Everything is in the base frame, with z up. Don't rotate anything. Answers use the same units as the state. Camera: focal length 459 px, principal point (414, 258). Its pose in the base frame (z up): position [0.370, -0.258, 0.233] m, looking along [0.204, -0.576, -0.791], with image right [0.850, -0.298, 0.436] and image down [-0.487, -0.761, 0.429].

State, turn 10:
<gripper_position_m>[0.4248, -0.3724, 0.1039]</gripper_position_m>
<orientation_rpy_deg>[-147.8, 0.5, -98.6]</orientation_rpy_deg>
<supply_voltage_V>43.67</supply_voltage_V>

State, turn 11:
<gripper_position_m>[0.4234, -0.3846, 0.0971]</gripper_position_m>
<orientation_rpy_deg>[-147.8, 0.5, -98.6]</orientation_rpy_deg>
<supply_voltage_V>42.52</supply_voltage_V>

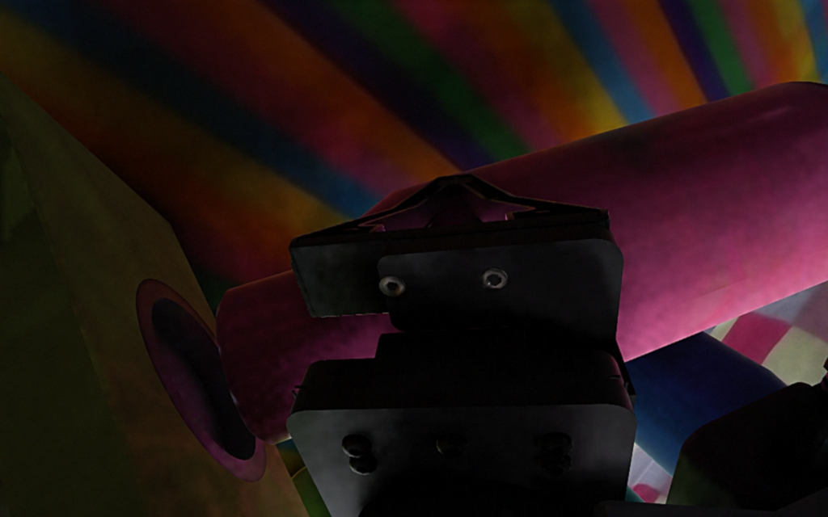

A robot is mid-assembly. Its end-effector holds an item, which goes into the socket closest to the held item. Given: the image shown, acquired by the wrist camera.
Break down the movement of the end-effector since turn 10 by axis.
[-0.0014, -0.0122, -0.0068]
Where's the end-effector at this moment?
[0.4234, -0.3846, 0.0971]
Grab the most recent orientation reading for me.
[-147.8, 0.5, -98.6]
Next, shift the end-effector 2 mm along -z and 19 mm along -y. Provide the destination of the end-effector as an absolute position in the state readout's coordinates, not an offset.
[0.4234, -0.4036, 0.0951]
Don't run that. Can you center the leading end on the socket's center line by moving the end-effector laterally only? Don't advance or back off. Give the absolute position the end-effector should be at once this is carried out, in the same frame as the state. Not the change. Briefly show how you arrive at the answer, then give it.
Now at [0.4234, -0.3846, 0.0971]
Move by [0.0000, 0.0138, 0.0124]
x: 0.4234 + 0.0000 = 0.4234
y: -0.3846 + 0.0138 = -0.3708
z: 0.0971 + 0.0124 = 0.1095
Answer: [0.4234, -0.3708, 0.1095]
